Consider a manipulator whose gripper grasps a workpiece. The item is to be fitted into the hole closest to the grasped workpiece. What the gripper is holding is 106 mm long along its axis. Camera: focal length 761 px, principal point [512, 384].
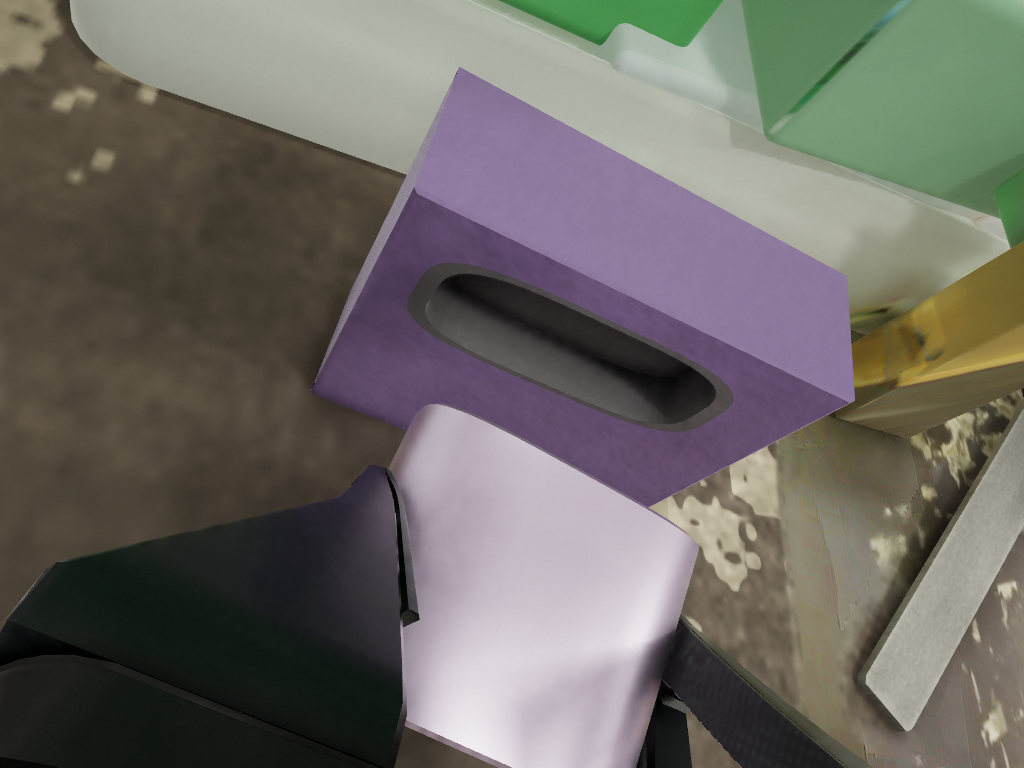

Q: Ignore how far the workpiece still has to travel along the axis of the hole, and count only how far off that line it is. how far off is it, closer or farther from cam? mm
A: farther, 2 mm
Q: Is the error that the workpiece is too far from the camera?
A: Yes
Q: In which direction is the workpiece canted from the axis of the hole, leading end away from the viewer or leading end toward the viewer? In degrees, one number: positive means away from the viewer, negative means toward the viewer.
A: -6
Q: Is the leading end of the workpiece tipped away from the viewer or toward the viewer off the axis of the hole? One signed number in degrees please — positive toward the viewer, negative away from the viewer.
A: 6
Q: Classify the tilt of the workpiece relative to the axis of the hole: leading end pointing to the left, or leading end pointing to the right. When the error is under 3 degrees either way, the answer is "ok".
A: Right
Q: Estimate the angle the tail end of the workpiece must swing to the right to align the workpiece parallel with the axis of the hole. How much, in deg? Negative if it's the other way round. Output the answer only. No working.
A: 11
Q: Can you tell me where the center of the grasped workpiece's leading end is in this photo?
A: [560, 476]
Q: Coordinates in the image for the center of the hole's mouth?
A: [573, 356]
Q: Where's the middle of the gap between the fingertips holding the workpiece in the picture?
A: [516, 575]
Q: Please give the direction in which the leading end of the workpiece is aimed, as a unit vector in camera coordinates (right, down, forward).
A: [0.37, -0.83, 0.42]
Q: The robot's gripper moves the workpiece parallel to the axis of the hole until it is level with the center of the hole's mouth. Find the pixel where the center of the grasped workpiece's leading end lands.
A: [580, 364]
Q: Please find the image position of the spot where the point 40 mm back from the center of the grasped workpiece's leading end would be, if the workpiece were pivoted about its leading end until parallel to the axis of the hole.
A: [517, 725]
